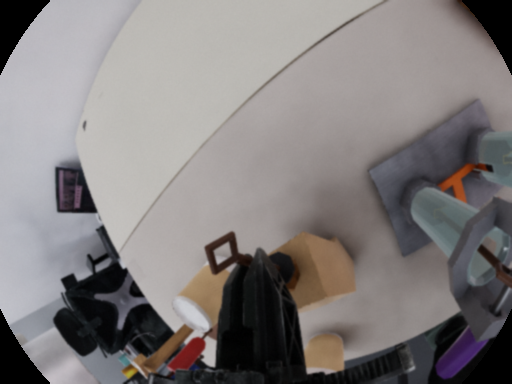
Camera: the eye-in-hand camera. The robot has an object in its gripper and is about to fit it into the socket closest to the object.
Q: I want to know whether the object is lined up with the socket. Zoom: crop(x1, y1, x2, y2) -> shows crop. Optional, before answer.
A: crop(140, 160, 350, 370)
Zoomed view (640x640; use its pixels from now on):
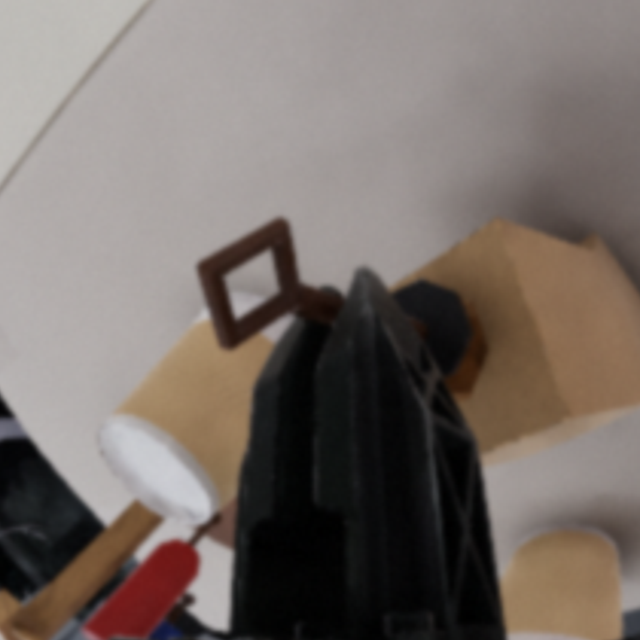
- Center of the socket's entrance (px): (433, 351)
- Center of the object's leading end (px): (422, 334)
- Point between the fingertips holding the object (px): (352, 275)
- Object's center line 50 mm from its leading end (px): (286, 295)
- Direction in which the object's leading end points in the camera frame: [0.54, 0.45, 0.71]
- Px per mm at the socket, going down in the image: 4.0
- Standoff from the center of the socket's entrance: 7.7 mm
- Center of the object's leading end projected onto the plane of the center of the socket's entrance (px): (443, 336)
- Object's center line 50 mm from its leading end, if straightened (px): (238, 307)
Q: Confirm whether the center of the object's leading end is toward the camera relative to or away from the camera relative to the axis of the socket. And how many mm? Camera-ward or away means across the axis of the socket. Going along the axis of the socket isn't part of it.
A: Toward, 2.5 mm
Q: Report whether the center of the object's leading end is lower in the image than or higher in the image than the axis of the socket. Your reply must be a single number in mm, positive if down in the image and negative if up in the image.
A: -3.9
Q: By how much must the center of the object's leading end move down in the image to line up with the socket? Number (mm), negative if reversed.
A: +3.9
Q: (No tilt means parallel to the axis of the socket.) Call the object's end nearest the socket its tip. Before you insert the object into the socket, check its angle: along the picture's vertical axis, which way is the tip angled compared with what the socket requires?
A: Down
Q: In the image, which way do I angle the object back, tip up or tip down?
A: Tip up
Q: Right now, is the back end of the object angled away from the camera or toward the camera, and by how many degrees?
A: Toward the camera, 13 degrees
